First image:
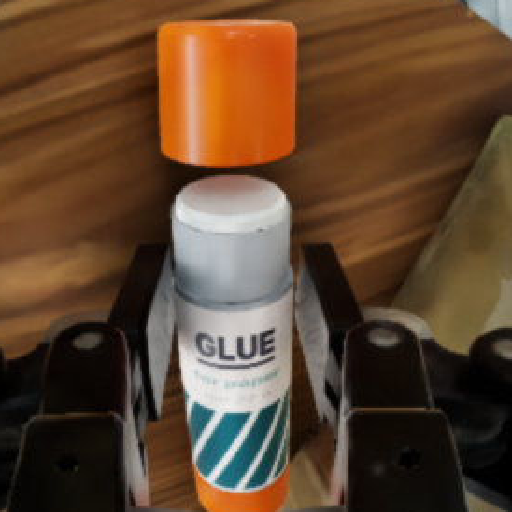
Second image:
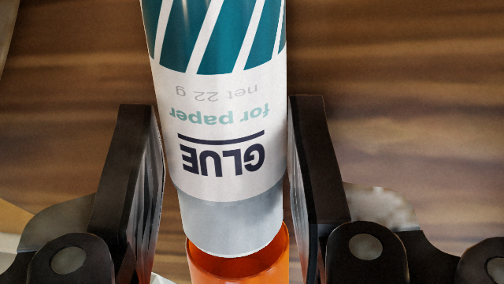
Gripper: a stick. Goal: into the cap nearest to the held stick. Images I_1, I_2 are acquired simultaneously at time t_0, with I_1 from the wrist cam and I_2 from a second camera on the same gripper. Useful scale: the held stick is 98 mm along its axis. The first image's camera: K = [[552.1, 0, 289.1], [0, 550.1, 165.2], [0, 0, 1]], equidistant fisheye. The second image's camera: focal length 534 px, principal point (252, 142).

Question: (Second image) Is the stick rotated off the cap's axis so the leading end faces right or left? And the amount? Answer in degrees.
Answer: 0.3 degrees left

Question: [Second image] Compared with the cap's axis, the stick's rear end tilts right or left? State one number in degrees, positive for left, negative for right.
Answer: -0.3

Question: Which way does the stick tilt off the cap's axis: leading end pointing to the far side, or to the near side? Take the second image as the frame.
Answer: near side

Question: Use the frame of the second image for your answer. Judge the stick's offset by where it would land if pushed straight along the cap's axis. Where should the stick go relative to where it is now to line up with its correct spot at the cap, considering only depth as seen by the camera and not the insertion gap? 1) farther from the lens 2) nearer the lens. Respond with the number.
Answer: 1
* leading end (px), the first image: (230, 192)
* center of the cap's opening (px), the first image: (228, 146)
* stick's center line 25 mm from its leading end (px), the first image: (233, 295)
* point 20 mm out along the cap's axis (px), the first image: (230, 236)
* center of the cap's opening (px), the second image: (236, 238)
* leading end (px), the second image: (233, 226)
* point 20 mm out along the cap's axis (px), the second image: (231, 181)
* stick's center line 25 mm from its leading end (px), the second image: (225, 143)
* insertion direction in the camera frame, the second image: [0.05, 0.78, 0.62]
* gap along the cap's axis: 8.7 mm
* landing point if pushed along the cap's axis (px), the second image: (235, 249)
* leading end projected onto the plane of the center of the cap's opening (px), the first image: (229, 151)

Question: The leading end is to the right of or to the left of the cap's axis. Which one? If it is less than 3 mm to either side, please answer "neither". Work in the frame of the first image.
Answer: neither
